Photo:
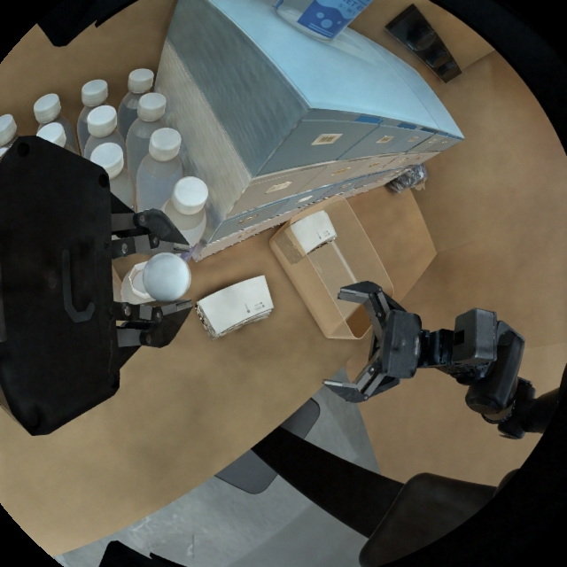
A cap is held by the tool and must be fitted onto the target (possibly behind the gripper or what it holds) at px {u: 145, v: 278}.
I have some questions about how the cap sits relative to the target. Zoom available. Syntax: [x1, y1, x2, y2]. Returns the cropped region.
[90, 200, 220, 330]
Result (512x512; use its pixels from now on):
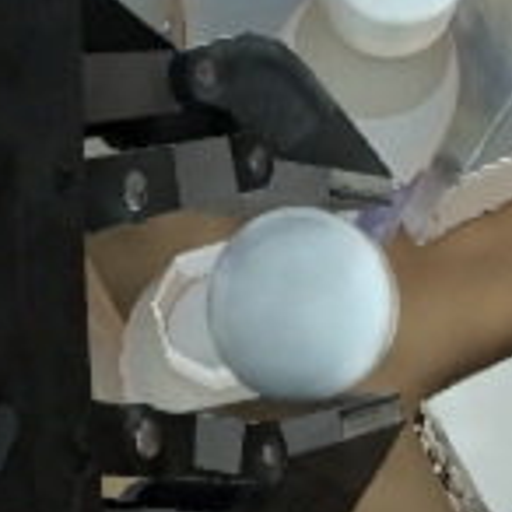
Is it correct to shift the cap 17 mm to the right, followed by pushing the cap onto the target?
Not yet. That move goes the wrong way. Tilt the cap's tail end 9.3° to the right and 14.4° toward the top of the picture, pivoting on its lower end. Shift the cap 17 mm to the left. Then slide it straight on.
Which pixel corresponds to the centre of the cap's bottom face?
(310, 304)
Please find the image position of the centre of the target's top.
(218, 309)
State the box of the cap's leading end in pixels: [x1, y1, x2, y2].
[223, 213, 398, 396]
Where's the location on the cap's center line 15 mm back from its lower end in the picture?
(298, 305)
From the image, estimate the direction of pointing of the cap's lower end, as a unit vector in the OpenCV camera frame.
[-0.33, -0.03, 0.94]
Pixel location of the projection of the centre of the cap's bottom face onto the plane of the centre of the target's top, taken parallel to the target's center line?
(304, 325)
